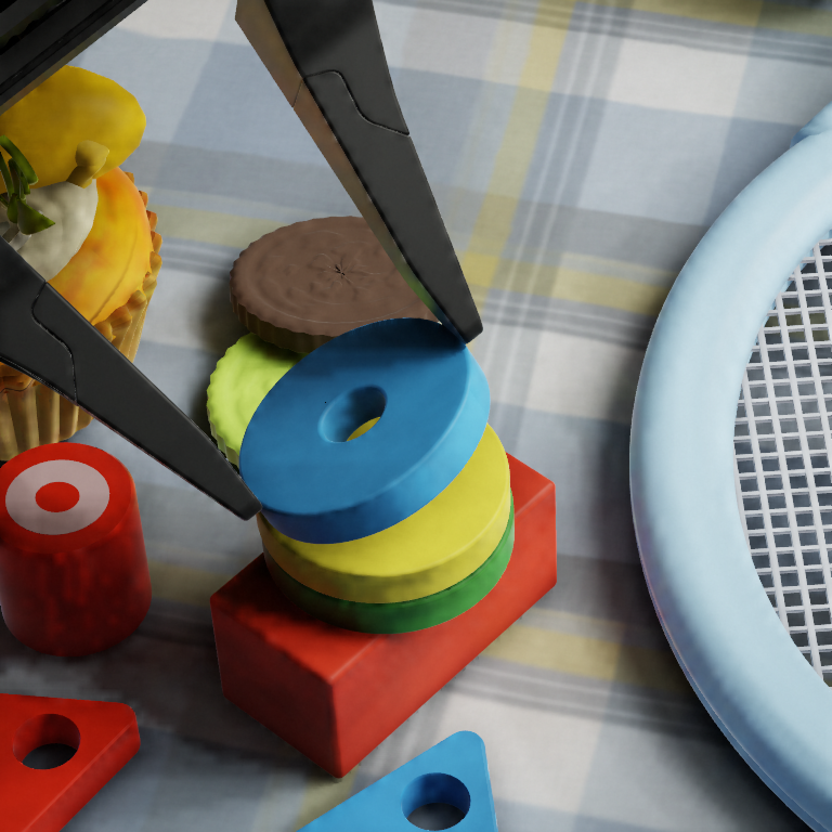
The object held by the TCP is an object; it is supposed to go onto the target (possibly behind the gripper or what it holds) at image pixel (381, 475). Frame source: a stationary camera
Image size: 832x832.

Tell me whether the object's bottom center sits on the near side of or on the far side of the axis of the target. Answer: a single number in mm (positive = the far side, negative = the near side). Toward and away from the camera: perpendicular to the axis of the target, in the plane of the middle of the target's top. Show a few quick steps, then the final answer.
Bottom at [374, 444], target at [381, 475]
Gap along the axis ≈ 10.5 mm
Pushed straight on, it lands at [377, 485]
Its miss has a component of 9.4 px to the near side
Scale that way ≈ 4.39 px/mm
Offset = 9.4 / 4.39 = 2.1 mm
Answer: -2.1
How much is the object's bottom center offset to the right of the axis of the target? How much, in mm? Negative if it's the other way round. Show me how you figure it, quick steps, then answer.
Bottom at [374, 444], target at [381, 475]
Gap along the axis ≈ 10.5 mm
Pushed straight on, it lands at [377, 485]
Its miss has a component of 4.3 px left
Scale that way ≈ 5.86 px/mm
Offset = 4.3 / 5.86 = 0.7 mm
Answer: -0.7
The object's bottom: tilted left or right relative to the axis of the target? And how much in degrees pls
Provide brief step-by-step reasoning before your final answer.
Bottom at [374, 444]
10 mm back along its center line: [346, 405]
If it were straight, that would be at [371, 403]
The difference has a component of 25.0 px left
At about 6.03 px/mm, that's 25.0 / 6.03 = 4.1 mm
Its tail end leans asin(4.1 / 10) = 24° that way, so its bottom points right
Answer: Right, 24 deg
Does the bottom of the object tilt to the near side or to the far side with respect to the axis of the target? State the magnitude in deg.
Near side, 6 deg
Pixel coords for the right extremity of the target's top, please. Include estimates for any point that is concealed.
[510, 465]
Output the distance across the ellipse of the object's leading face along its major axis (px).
262 px
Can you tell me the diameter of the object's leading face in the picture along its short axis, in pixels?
157 px
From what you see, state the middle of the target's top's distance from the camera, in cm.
53.6 cm
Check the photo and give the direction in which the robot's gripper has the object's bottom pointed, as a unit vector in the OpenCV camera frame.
[0.46, 0.65, 0.60]
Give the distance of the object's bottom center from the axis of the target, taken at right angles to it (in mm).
2.3 mm
